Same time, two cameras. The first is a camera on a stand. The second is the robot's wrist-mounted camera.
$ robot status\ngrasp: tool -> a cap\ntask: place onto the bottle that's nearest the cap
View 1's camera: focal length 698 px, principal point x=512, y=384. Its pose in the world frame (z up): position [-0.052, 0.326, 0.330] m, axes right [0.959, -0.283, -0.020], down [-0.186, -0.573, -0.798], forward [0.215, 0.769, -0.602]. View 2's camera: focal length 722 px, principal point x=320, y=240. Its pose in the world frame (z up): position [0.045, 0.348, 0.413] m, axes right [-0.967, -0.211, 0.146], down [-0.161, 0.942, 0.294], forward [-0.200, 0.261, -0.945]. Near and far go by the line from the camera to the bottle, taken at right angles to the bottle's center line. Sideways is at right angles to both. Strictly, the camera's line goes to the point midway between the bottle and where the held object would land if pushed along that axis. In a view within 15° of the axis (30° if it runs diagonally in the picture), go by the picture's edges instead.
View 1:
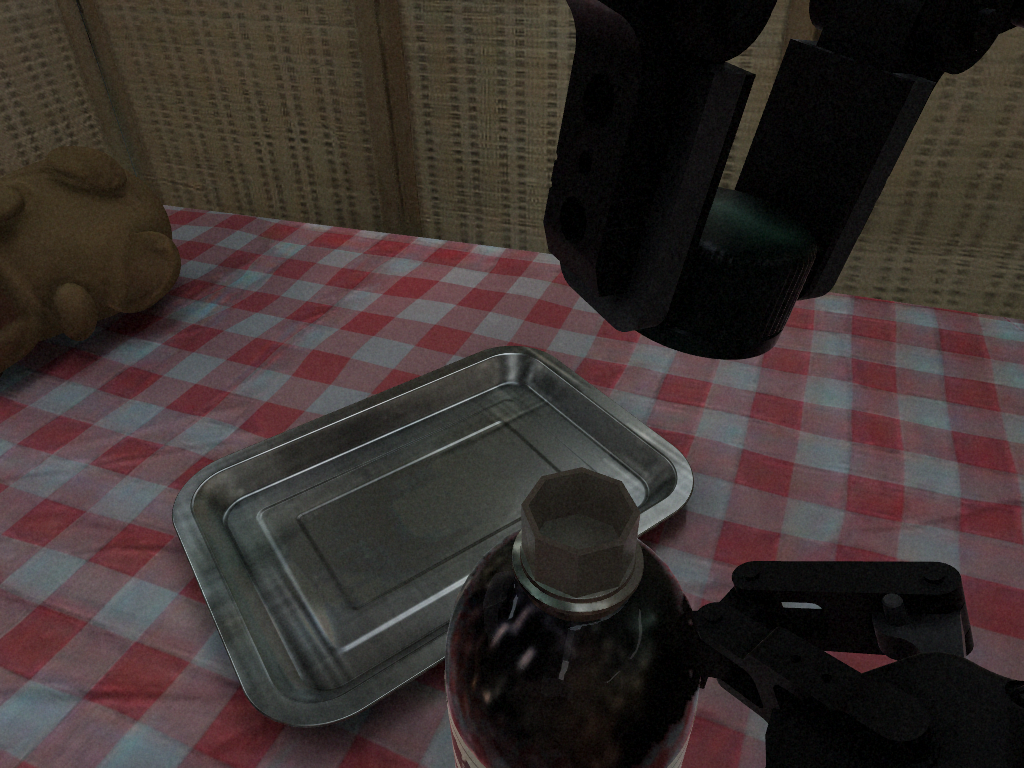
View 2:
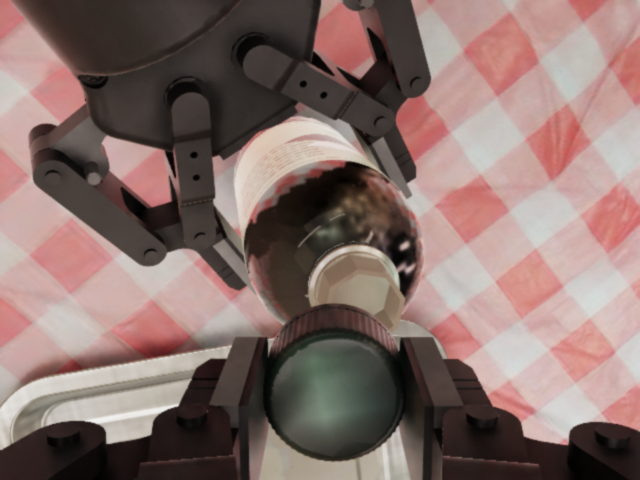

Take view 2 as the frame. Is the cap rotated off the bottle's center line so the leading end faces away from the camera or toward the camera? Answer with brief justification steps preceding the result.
Leading end at x=334, y=365
10 mm back along its center line: x=334, y=384
If it were straight, that would be at x=341, y=387
The difference has a component of 5.5 px toward the camera
At about 4.16 px/mm, that's 5.5 / 4.16 = 1.3 mm
Its rear end leans asin(1.3 / 10) = 7° that way, so its leading end points away from the camera
=> Away
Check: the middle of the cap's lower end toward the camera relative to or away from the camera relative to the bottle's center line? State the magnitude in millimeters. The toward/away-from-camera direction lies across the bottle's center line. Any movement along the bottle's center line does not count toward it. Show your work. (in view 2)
View 2: leading end at x=334, y=365, bottle at x=364, y=308
View 1: leading end at x=691, y=310, bottle at x=580, y=508
Let g be the gap along the axis, d the offset away from view 2's camera, and s the offset to the right in view 2
s ≈ -13.0 mm
In view 2 it looks 8.1 mm out along the axis: 0.43 g + 0.9 d + 0.06 s = 8.1
In view 1 it looks 34.6 mm out along the axis: 0.68 g + 0.38 d - 0.62 s = 34.6
Solving: g = 45.7 mm, d = -12.0 mm
=> Toward, 12.0 mm
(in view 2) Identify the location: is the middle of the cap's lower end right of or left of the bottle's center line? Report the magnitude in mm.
Left, 13.0 mm
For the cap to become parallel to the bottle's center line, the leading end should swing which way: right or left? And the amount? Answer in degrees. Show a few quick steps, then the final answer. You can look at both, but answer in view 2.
Leading end at x=334, y=365
10 mm back along its center line: x=334, y=384
If it were straight, that would be at x=341, y=387
The difference has a component of 5.4 px left
At about 4.73 px/mm, that's 5.4 / 4.73 = 1.1 mm
Its rear end leans asin(1.1 / 10) = 6° that way, so its leading end points right
=> Left, 6°
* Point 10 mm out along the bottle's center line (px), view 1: x=582, y=473
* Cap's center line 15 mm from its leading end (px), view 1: x=720, y=229
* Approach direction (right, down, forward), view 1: [0.02, 0.80, 0.60]
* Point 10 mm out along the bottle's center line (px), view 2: x=372, y=322
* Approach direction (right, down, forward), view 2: [-0.15, -0.29, 0.94]
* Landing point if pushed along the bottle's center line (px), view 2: x=307, y=292
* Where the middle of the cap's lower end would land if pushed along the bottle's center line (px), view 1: x=662, y=497
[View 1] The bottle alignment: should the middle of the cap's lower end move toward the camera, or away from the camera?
Toward
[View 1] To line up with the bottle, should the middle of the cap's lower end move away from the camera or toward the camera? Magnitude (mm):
Toward, 6.2 mm
